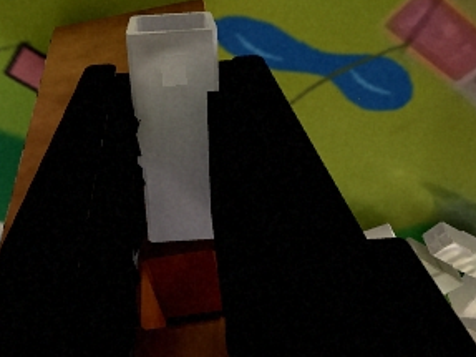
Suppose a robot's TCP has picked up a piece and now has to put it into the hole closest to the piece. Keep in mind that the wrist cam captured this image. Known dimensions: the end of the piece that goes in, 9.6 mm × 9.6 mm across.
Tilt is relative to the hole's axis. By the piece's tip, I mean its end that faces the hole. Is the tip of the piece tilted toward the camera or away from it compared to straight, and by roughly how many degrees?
Toward the camera, 16°

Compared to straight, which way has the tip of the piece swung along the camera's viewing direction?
Toward the camera

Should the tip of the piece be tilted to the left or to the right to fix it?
The tip should be tilted to the right.

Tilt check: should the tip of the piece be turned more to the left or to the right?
right

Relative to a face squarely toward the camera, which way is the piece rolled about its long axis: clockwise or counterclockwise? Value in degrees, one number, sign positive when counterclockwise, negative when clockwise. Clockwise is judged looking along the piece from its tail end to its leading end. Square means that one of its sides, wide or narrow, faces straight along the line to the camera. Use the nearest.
0

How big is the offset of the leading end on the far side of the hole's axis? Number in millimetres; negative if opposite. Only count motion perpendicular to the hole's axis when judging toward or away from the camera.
5.2

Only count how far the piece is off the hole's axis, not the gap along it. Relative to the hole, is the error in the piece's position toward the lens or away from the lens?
Away from the lens

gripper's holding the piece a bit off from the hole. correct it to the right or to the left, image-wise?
to the left
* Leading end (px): (183, 220)
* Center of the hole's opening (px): (180, 287)
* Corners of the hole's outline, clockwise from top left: (141, 260), (215, 248), (223, 318), (141, 330)
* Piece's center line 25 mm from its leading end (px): (171, 31)
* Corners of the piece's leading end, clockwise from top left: (150, 204), (214, 201), (220, 238), (148, 242)
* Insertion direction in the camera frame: [0.19, 0.75, 0.64]
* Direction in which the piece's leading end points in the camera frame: [0.06, 0.93, 0.37]

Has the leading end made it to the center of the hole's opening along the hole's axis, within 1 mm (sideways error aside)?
No
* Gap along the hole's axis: 6.1 mm
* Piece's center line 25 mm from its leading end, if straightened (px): (136, 65)
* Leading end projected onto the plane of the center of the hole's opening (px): (191, 248)
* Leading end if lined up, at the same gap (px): (170, 260)
